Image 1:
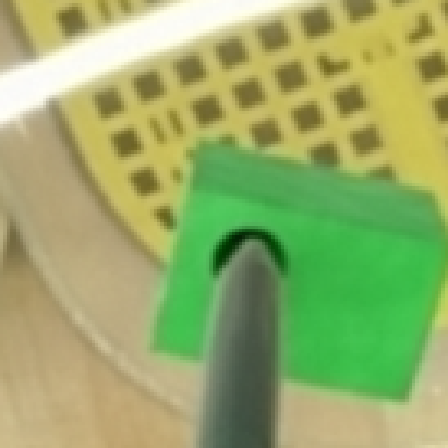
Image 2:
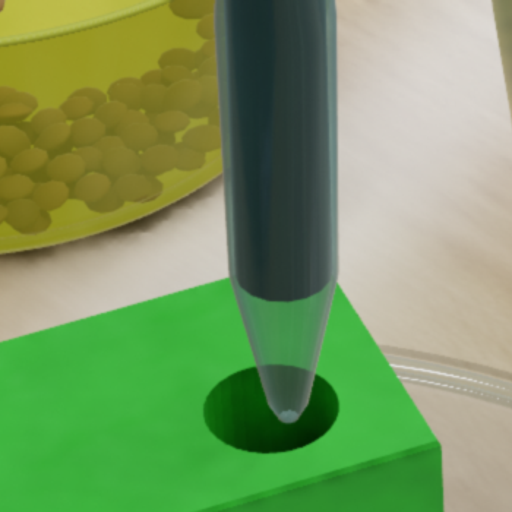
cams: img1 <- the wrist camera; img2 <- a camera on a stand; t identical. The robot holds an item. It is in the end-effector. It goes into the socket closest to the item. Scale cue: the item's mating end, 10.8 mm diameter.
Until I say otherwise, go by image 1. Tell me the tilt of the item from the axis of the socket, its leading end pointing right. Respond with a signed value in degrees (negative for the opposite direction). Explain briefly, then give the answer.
Leading end at [254, 245]
50 mm back along its center line: [241, 381]
If it were straight, that would be at [253, 380]
The difference has a component of 11.7 px left
At about 7.47 px/mm, that's 11.7 / 7.47 = 1.6 mm
Its tail end leans asin(1.6 / 50) = 2° that way, so its leading end points right
=> +2
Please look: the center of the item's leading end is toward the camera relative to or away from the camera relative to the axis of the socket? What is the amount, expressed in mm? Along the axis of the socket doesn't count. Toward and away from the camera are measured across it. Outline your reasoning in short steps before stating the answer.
Image 1: leading end at [254, 245], socket at [249, 263]
Image 2: leading end at [288, 416], socket at [271, 408]
Let g be the gap along the axis, d the offset away from image 1's camera, and s the offset to the right in image 1
s ≈ 0.8 mm
In image 1 it looks -3.2 mm out along the axis: 0.38 g + 0.93 d = -3.2
In image 2 it looks -0.9 mm out along the axis: 0.76 g + 0.56 d - 0.34 s = -0.9
Solving: g = 2.4 mm, d = -4.4 mm
=> Toward, 4.4 mm
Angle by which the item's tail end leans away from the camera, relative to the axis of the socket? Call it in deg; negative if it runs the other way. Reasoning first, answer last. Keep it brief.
If it were straight, the item would be seen about 21° from end-on
It's seen about 22° from end-on
Its tail end leans 22 - 21 = 1° away from the camera, so its leading end points toward the camera
=> +1
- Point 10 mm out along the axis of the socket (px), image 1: [249, 286]
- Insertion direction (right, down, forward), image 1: [-0.06, -0.22, 0.97]
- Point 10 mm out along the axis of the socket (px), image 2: [265, 331]
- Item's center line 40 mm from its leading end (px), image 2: [277, 86]
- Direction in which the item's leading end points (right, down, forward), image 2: [0.05, 0.76, 0.64]
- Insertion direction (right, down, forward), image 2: [0.08, 0.75, 0.66]
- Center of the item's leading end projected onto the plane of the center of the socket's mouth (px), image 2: [289, 435]
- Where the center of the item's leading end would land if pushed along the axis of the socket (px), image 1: [254, 240]
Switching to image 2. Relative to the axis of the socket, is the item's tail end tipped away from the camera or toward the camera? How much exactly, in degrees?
Away, 1 deg
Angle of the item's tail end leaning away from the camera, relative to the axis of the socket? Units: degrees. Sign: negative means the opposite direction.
+1
